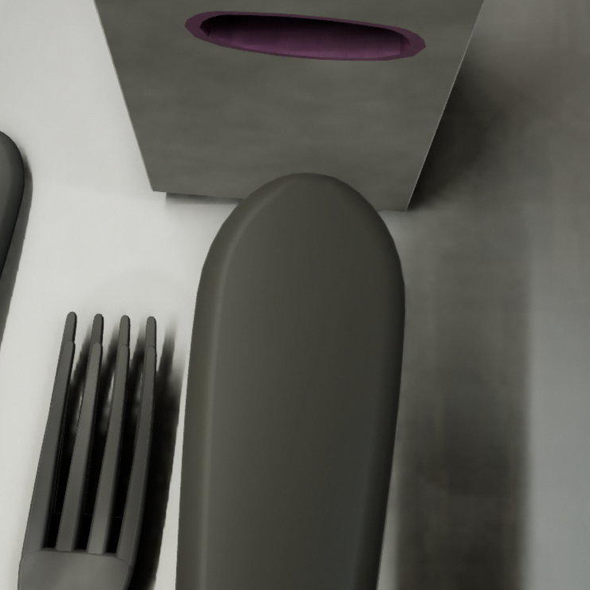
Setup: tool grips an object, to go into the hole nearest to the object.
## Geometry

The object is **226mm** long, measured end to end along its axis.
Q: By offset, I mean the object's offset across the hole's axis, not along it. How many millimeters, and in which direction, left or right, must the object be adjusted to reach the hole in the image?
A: 2 mm, left
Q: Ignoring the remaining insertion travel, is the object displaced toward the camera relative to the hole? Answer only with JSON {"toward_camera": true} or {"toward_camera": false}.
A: {"toward_camera": false}
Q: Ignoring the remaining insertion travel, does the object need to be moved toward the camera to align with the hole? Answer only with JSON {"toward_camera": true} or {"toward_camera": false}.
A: {"toward_camera": true}
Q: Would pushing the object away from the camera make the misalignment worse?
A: Yes
